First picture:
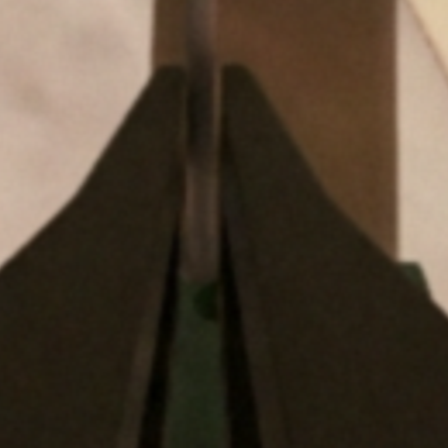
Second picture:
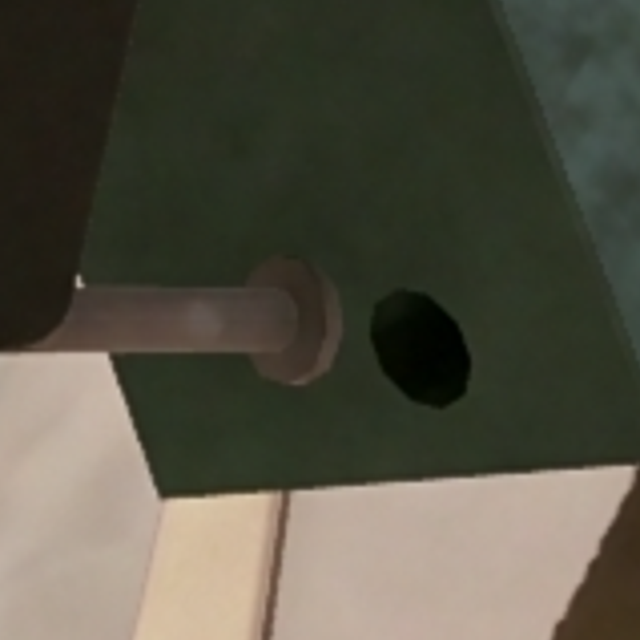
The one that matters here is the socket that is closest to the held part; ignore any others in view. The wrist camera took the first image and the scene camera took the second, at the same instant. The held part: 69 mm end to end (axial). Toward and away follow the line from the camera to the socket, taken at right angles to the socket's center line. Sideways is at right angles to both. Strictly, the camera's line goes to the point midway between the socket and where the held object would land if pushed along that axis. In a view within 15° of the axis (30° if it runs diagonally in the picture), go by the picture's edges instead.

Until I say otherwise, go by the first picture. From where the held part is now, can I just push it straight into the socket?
No. Tilt the held part's back end 19.3° away from the viewer, pivoting on its leading end. Move the held part 0.0027 m to the right and 0.0057 m away from the viewer. Then guide it straight in.
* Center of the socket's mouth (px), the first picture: (219,302)
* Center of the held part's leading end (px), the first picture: (200,258)
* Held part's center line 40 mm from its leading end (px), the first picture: (200,42)
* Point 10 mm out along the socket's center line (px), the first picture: (221,240)
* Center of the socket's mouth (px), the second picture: (419,348)
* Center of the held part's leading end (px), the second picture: (297,319)
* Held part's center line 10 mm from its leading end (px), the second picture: (161,319)
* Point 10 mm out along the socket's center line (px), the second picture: (312,409)
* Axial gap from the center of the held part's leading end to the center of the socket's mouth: 0.0115 m
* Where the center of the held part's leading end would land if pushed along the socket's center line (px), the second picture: (422,254)
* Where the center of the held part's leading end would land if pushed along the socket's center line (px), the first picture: (199,333)
